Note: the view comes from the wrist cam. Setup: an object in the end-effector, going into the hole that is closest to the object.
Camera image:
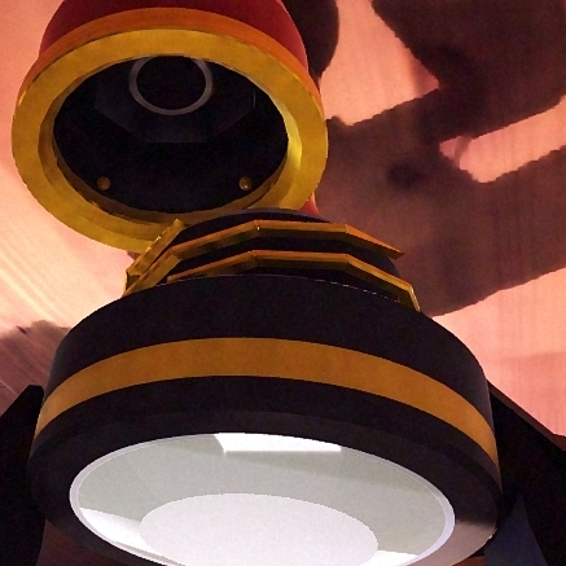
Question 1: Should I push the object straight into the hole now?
Not yet. Swing the object's rear end 6 degrees right and 2 degrees farther from the camera, pivoting on its leading end. Move the object 15.0 mm left and 11.5 mm farther from the camera. Then push it straight in.

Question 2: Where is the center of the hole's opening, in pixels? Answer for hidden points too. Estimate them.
(170, 161)

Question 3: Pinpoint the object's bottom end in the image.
(271, 275)

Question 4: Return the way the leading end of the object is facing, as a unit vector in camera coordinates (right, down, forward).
[0.09, -0.81, 0.58]

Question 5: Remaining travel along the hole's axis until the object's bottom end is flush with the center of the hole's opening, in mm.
33.2 mm

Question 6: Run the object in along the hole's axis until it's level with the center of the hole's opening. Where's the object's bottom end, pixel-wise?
(260, 108)

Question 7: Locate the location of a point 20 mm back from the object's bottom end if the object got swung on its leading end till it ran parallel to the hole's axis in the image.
(279, 406)
